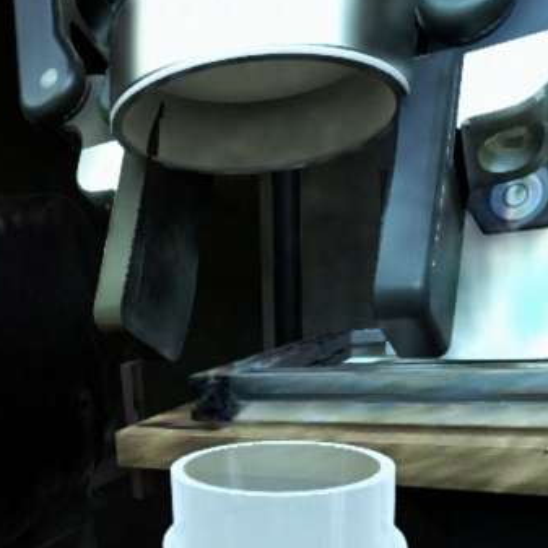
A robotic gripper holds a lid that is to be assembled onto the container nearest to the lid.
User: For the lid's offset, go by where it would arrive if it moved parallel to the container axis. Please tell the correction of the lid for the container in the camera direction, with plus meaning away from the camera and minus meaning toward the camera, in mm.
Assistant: +5.7 mm
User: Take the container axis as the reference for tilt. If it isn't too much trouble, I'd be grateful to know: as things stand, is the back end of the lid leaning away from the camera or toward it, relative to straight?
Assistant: Away
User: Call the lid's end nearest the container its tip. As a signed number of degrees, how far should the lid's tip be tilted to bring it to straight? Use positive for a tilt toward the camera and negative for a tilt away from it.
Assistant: -9°
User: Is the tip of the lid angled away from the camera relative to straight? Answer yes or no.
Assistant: no
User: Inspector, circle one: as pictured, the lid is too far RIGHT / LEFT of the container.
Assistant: Left
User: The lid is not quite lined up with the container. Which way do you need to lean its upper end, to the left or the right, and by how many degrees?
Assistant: To the left, 3°
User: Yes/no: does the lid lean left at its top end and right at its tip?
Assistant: no
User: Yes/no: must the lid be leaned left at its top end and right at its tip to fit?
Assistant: yes
